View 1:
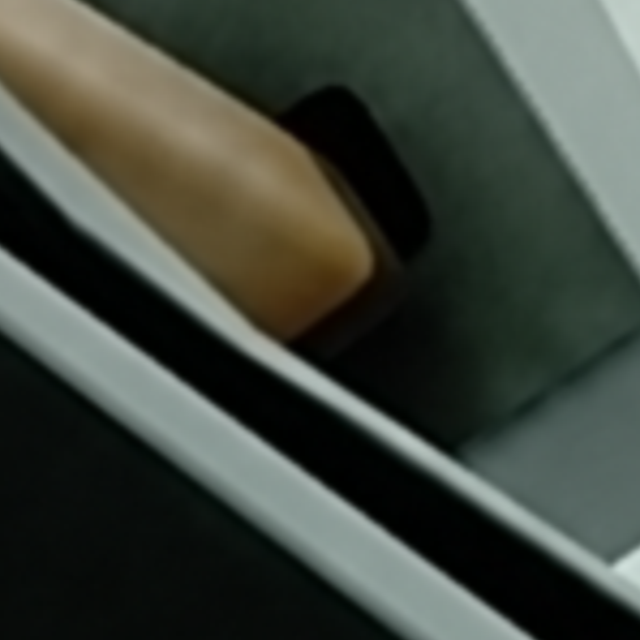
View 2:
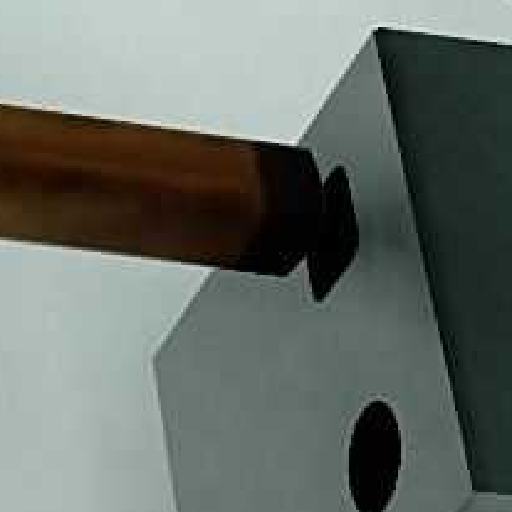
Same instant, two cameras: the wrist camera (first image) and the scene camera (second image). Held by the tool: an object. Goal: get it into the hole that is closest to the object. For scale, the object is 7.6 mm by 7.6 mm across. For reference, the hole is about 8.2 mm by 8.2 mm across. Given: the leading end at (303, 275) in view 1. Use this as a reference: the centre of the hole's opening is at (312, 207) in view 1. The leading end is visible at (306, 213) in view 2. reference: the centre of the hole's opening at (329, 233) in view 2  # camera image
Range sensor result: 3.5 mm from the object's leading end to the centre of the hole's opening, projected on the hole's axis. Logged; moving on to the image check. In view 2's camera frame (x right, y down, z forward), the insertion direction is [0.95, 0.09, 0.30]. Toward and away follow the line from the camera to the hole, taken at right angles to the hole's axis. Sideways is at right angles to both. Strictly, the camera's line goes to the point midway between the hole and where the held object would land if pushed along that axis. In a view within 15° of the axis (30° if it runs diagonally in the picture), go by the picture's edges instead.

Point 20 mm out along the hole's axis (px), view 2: (73, 205)
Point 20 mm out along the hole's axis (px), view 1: (128, 97)
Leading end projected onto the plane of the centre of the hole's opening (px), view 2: (351, 218)
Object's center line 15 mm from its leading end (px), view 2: (113, 187)
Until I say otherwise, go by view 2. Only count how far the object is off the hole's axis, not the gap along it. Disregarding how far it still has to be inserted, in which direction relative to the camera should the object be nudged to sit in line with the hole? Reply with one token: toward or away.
away
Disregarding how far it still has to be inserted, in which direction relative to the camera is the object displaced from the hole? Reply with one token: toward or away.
toward
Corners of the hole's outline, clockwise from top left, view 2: (342, 155), (361, 248), (315, 310), (298, 219)
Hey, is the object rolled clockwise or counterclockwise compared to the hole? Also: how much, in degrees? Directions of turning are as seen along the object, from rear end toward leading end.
Counterclockwise, 2.1°
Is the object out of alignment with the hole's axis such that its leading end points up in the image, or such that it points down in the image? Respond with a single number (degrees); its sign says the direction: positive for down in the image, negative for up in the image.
1.2
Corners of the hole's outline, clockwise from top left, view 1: (183, 183), (343, 70), (444, 232), (280, 346)
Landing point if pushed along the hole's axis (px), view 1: (332, 292)
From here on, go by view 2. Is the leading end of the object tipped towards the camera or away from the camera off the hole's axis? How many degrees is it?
Away, 0.6°
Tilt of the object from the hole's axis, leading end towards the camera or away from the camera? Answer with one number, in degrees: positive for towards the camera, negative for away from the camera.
-0.6
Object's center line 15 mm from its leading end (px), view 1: (172, 201)
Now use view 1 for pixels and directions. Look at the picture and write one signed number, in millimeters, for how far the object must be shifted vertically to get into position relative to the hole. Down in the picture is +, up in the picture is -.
-2.5 mm
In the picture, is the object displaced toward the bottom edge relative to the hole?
Yes
